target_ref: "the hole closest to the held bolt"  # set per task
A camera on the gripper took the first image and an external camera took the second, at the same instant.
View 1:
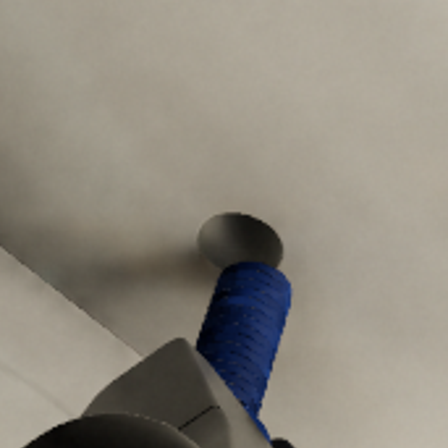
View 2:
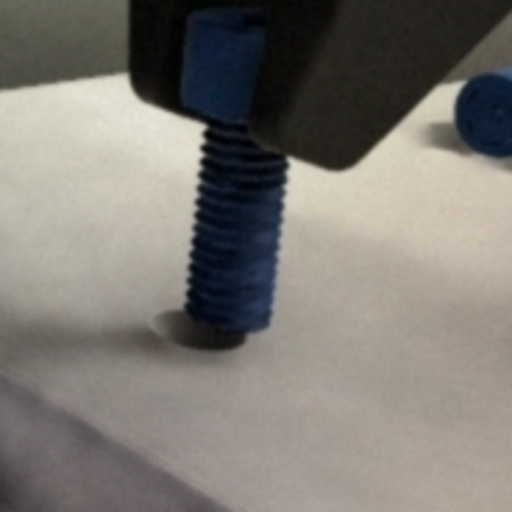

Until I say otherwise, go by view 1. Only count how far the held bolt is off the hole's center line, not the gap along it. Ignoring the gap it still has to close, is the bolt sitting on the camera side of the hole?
No

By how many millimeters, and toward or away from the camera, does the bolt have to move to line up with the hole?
2.5 mm toward the camera.

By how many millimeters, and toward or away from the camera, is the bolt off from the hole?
2.5 mm away from the camera.

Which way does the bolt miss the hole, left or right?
right

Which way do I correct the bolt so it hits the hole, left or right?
left
